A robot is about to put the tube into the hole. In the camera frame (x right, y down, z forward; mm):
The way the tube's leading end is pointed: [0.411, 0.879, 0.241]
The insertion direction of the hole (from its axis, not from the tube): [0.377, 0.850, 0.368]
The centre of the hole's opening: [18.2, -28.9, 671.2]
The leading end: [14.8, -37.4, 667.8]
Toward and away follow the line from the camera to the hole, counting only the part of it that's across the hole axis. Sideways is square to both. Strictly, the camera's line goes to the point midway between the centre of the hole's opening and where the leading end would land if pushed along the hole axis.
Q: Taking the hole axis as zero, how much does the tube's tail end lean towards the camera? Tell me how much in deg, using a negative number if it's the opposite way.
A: -7.6
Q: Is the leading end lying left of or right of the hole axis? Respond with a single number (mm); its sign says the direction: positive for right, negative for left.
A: 0.3
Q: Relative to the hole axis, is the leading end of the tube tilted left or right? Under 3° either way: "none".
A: none
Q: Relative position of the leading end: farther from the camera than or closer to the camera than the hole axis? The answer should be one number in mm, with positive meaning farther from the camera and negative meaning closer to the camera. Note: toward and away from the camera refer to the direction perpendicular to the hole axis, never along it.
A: 0.2
